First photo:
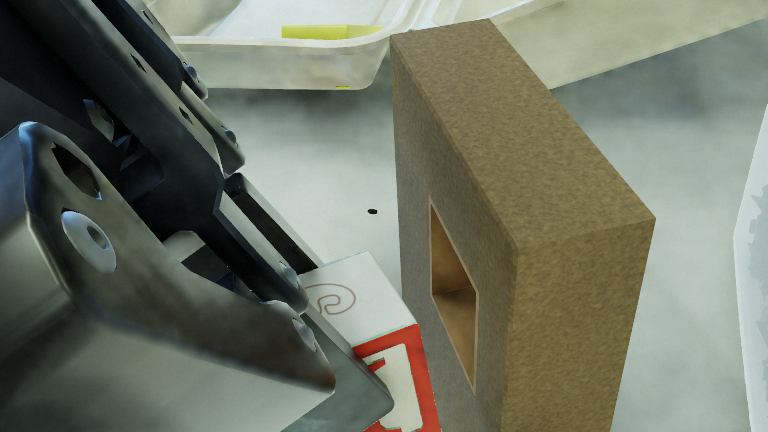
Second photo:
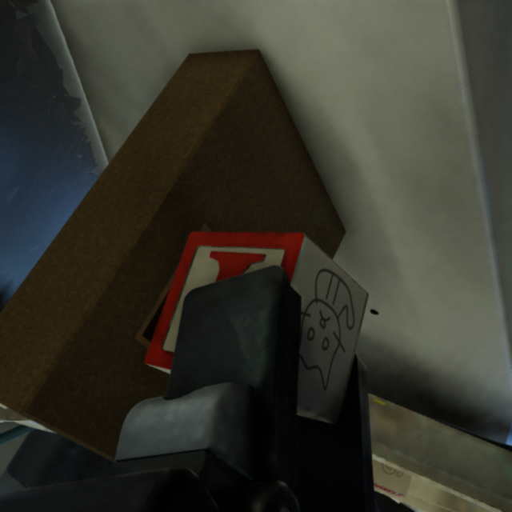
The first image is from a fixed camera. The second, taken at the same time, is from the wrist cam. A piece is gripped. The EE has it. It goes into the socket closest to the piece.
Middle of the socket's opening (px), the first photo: (451, 294)
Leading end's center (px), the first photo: (404, 337)
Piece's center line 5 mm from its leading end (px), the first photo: (382, 346)
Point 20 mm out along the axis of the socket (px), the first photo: (368, 313)
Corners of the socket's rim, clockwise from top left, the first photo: (430, 202), (476, 293), (473, 388), (432, 295)
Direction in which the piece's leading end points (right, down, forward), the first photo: [0.93, -0.32, 0.19]
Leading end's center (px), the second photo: (210, 319)
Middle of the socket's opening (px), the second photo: (204, 312)
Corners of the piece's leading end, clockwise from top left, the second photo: (189, 231), (263, 284), (229, 398), (142, 363)
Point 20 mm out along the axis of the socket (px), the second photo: (265, 329)
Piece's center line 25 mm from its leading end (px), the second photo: (303, 332)
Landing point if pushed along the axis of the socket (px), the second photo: (161, 304)
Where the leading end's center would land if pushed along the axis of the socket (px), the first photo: (474, 321)
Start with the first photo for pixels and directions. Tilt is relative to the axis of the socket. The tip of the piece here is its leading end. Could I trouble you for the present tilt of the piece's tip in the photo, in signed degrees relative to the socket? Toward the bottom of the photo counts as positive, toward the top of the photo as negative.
-8°
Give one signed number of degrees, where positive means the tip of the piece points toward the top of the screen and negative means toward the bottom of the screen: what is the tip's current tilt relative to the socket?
8
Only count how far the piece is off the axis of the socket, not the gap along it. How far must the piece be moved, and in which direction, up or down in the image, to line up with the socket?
7 mm up
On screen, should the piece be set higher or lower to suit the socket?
higher
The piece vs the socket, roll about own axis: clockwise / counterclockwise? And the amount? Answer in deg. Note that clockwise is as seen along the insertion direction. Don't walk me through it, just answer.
Counterclockwise, 10°
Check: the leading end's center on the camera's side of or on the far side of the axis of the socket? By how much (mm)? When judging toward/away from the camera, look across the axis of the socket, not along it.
Camera's side, 15 mm
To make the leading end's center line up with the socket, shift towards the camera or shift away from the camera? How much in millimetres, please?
Away, 15 mm
